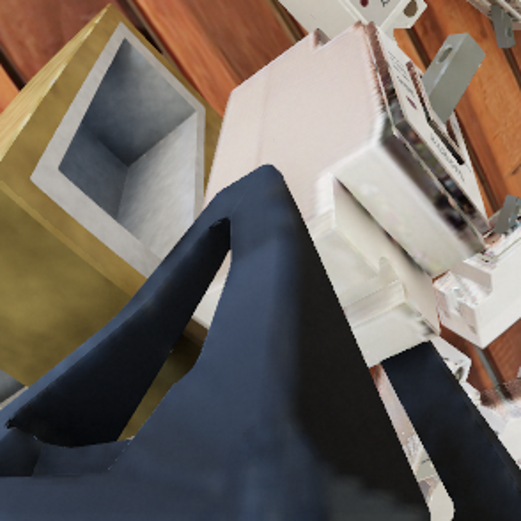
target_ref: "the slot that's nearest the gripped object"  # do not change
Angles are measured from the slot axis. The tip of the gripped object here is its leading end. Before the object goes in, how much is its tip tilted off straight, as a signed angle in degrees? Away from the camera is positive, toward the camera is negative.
+9°
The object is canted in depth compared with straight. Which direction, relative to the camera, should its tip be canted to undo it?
Toward the camera
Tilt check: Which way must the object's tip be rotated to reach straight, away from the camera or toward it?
The tip must be rotated 9° toward the camera.
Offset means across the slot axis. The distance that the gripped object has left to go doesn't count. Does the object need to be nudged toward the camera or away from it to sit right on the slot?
Away from it
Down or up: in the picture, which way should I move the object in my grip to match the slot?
up
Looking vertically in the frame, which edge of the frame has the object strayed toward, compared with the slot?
The bottom edge
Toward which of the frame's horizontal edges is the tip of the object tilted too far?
Toward the top edge
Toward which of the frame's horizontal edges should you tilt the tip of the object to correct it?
Toward the bottom edge
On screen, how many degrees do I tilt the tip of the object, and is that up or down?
2°, down
